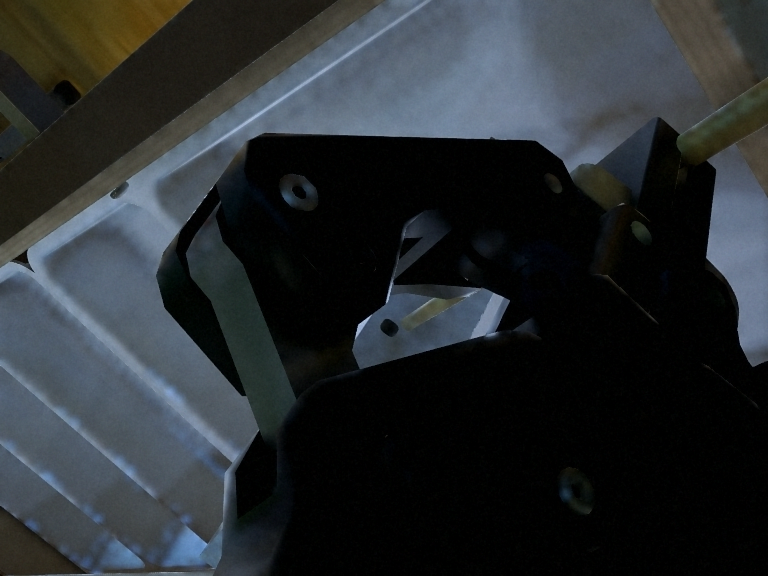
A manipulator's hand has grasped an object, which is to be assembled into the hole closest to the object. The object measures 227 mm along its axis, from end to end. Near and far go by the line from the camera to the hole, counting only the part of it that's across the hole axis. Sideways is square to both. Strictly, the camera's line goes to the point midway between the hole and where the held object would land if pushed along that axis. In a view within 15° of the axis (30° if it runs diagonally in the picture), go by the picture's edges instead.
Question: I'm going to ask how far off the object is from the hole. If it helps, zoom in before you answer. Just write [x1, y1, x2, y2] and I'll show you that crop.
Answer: [340, 250, 440, 350]
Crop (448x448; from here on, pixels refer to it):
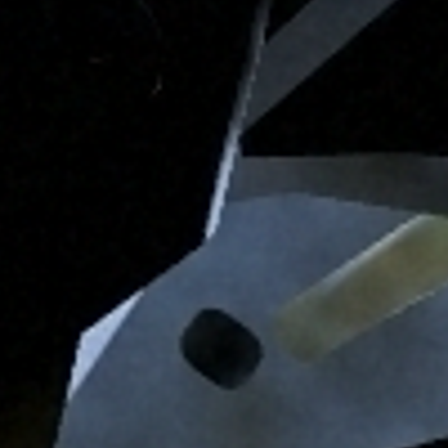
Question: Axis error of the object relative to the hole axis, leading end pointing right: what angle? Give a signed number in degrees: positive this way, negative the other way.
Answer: -10
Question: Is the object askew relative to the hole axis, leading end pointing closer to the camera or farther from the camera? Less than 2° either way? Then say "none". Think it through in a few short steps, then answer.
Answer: Leading end at (300, 331)
10 mm back along its center line: (372, 286)
If it were straight, that would be at (362, 260)
The difference has a component of 11.4 px closer to the camera
At about 11.52 px/mm, that's 11.4 / 11.52 = 1.0 mm
Its back end leans asin(1.0 / 10) = 6° that way, so its leading end points farther from the camera
Final answer: Farther
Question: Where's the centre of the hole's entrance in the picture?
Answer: (221, 348)
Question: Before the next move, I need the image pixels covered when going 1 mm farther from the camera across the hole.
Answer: 11.4
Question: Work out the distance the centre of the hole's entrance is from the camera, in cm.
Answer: 26.4 cm
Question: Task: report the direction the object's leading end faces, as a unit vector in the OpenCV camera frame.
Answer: [-0.46, 0.33, 0.83]
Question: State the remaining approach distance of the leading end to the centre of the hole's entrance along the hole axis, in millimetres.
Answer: 4.5 mm
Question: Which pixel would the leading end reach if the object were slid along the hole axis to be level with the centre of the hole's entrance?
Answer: (274, 361)
